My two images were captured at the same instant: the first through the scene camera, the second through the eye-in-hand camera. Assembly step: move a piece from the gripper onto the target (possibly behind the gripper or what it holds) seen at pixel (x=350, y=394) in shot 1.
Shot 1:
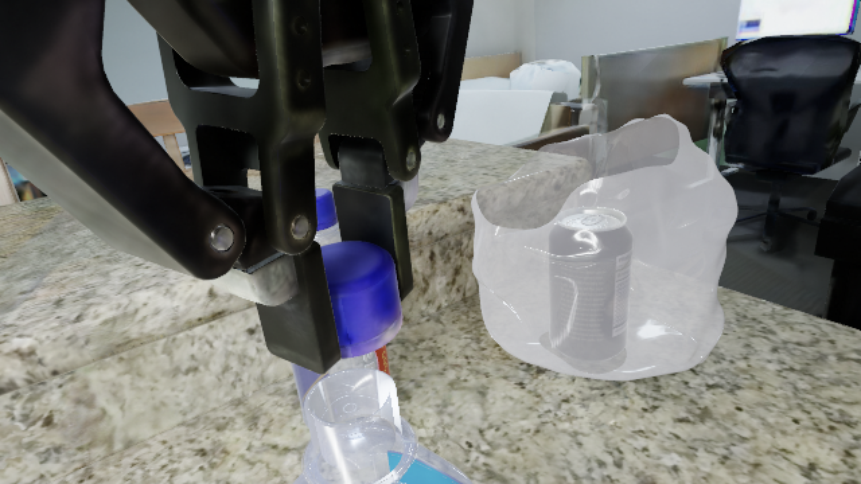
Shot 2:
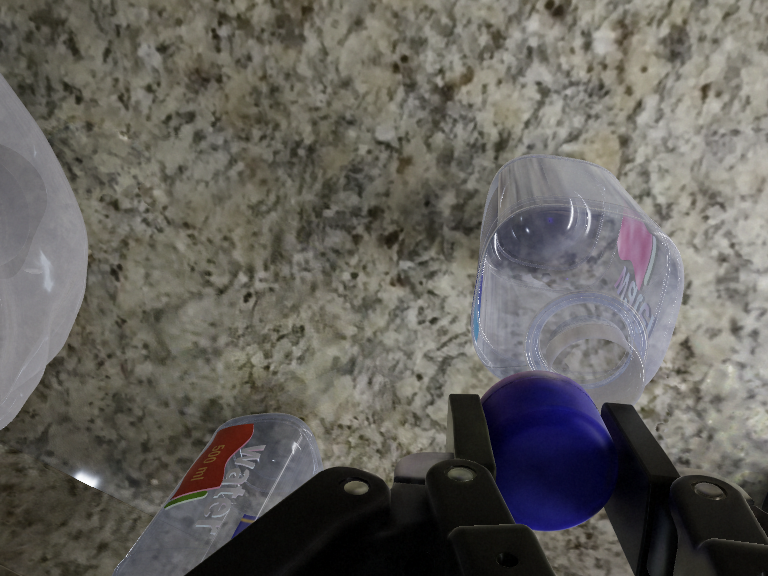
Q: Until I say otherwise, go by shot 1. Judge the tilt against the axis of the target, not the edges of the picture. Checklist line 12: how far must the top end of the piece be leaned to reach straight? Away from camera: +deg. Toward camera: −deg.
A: 6°
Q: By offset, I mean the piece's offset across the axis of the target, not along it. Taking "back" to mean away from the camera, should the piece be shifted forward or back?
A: forward
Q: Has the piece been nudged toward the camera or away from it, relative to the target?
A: Away from it
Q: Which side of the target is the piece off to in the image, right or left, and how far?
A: Right, 3.9 mm
